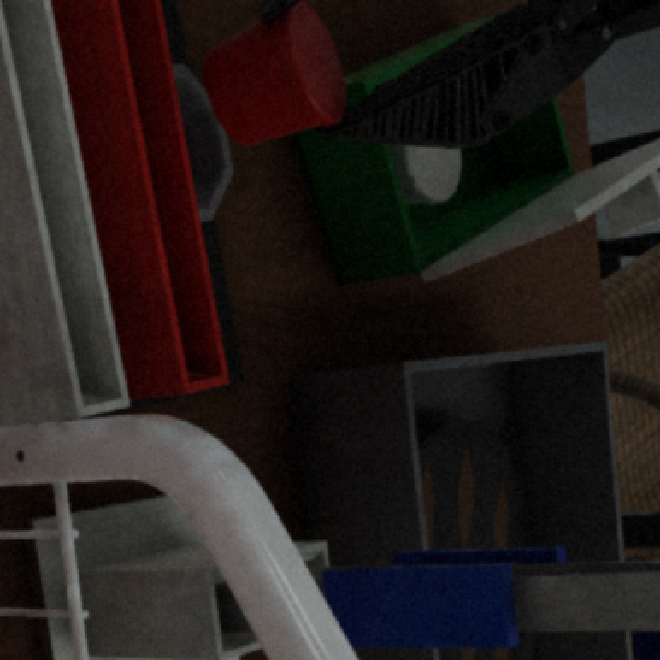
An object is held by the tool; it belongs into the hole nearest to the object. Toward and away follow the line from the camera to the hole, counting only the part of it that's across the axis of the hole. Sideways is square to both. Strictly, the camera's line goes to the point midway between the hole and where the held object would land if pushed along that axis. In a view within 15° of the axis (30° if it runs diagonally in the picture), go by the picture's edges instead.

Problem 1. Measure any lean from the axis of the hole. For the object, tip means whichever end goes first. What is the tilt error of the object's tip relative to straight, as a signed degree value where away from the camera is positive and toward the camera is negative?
-17.5°

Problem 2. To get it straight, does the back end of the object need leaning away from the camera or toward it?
Toward the camera

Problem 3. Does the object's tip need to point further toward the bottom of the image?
No

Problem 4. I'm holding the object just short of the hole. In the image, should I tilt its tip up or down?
Up

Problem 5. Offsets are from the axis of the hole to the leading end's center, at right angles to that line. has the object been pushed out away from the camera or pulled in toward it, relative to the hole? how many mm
pulled in toward the camera, 9 mm

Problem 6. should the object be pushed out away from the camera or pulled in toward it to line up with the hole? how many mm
pushed out away from the camera, 9 mm

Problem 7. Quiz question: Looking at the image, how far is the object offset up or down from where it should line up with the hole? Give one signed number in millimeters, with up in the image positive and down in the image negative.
+10 mm
